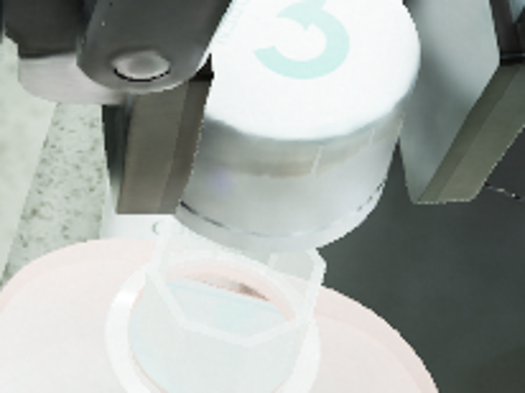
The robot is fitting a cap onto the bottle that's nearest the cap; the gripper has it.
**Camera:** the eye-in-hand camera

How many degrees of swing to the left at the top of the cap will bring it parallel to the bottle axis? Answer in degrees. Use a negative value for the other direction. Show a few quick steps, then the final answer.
Leading end at (261, 153)
20 mm back along its center line: (282, 52)
If it were straight, that would be at (285, 51)
The difference has a component of 2.9 px to the left
At about 8.85 px/mm, that's 2.9 / 8.85 = 0.3 mm
Its top leans asin(0.3 / 20) = 1° that way, so its leading end points to the right
So: -1
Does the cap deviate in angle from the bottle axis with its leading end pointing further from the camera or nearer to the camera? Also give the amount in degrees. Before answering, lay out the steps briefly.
Leading end at (261, 153)
20 mm back along its center line: (282, 52)
If it were straight, that would be at (285, 51)
The difference has a component of 1.8 px nearer to the camera
At about 6.62 px/mm, that's 1.8 / 6.62 = 0.3 mm
Its top leans asin(0.3 / 20) = 1° that way, so its leading end points further from the camera
So: 1° further
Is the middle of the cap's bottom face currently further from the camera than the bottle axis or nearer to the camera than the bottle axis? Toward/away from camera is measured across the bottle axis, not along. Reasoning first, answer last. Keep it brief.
Leading end at (261, 153), bottle at (237, 268)
Gap along the axis ≈ 25.5 mm
Pushed straight on, it lands at (236, 258)
Its miss has a component of 9.7 px further from the camera
Scale that way ≈ 5.99 px/mm
Offset = 9.7 / 5.99 = 1.6 mm
So: further
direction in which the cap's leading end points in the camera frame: [0.04, 0.58, 0.82]
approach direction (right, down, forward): [0.02, 0.58, 0.81]
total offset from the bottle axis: 1.7 mm
